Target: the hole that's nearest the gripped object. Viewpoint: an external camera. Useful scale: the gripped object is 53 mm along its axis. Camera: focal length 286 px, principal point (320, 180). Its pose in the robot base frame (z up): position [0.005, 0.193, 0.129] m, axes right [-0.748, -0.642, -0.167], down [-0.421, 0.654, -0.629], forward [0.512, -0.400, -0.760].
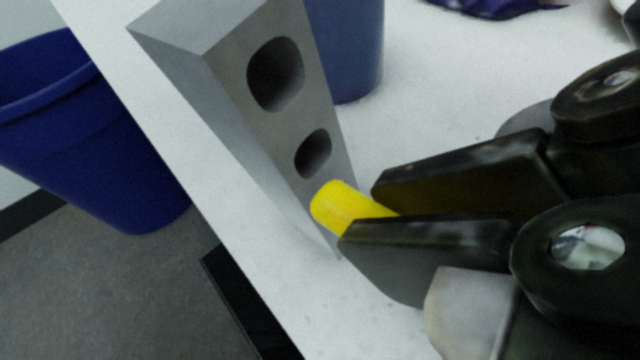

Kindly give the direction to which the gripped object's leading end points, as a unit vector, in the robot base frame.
[0.99, 0.04, 0.17]

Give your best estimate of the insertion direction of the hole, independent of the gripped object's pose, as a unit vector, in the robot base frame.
[1.00, 0.00, 0.00]

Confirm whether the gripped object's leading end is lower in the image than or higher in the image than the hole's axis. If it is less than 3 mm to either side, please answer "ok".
lower

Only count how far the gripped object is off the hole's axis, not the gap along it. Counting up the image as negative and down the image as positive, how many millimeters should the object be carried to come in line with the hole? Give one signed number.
-9 mm

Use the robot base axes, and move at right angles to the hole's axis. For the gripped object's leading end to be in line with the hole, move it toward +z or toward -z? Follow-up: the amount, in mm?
+z, 5 mm

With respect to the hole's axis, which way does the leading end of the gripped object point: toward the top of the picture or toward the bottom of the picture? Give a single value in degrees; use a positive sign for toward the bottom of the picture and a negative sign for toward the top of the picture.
-2

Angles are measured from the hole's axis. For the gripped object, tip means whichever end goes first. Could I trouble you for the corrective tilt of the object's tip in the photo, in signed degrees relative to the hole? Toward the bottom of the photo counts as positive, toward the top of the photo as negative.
+2°

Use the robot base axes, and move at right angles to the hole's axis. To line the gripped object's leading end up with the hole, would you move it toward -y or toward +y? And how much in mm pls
-y, 8 mm

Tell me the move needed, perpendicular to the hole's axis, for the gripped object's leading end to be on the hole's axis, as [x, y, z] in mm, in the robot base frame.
[0.0, -7.8, 4.6]

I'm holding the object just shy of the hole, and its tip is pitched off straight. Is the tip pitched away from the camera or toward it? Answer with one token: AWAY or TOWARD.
TOWARD

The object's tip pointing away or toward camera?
toward
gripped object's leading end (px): (320, 195)
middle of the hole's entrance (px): (314, 154)
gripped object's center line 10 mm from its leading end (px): (351, 215)
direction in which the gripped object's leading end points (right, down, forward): [-0.79, -0.49, 0.36]
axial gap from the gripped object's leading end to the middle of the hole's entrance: 8 mm
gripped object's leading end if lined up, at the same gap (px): (336, 165)
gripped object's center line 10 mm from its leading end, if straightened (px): (349, 213)
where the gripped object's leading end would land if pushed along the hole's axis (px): (299, 182)
